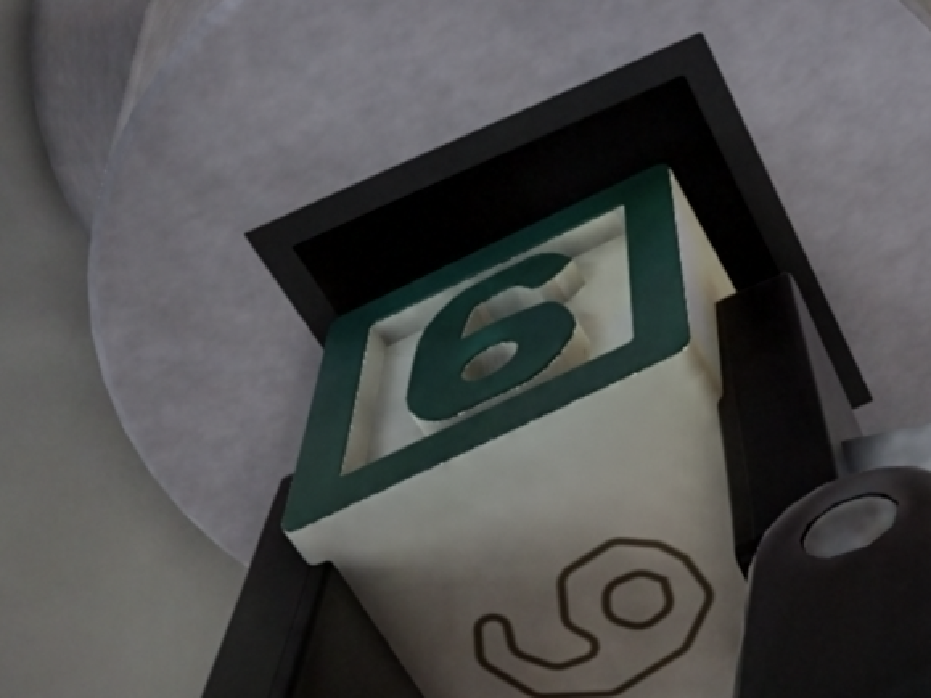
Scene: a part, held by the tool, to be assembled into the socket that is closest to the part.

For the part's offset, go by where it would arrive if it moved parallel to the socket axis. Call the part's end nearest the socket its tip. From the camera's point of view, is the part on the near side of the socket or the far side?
The far side.
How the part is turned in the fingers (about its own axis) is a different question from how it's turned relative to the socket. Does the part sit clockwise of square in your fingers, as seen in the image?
No
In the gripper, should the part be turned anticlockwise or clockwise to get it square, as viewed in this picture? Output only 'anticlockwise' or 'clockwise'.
clockwise
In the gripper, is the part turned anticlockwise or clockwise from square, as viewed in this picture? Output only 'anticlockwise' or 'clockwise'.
anticlockwise
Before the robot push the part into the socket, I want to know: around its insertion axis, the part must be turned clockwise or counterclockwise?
Clockwise
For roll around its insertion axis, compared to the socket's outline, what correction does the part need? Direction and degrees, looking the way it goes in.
Clockwise 2°
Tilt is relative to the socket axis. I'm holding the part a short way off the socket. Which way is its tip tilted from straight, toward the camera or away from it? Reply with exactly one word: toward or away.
away
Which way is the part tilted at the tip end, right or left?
Right
